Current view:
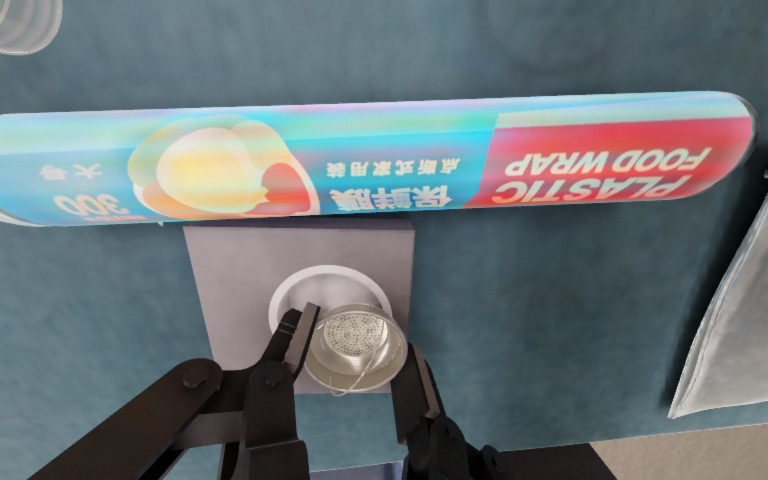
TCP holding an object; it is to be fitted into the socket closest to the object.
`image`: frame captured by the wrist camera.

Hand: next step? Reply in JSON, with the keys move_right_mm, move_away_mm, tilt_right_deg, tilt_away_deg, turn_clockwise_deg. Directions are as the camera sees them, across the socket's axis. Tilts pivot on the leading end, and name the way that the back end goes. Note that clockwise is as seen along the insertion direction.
{"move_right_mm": -14.4, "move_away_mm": -3.3, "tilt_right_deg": -3, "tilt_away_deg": -2, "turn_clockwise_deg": 0}

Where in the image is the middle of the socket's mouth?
(331, 321)

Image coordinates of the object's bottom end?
(356, 332)

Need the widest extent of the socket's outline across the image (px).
107

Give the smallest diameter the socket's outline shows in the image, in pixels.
90

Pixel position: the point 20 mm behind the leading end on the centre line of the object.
(355, 363)

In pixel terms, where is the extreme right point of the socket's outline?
(383, 330)

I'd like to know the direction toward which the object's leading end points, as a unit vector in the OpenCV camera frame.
[-0.08, -0.35, 0.93]

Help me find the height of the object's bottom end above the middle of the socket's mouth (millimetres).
1.4

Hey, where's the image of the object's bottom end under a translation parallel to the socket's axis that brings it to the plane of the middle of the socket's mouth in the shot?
(356, 330)
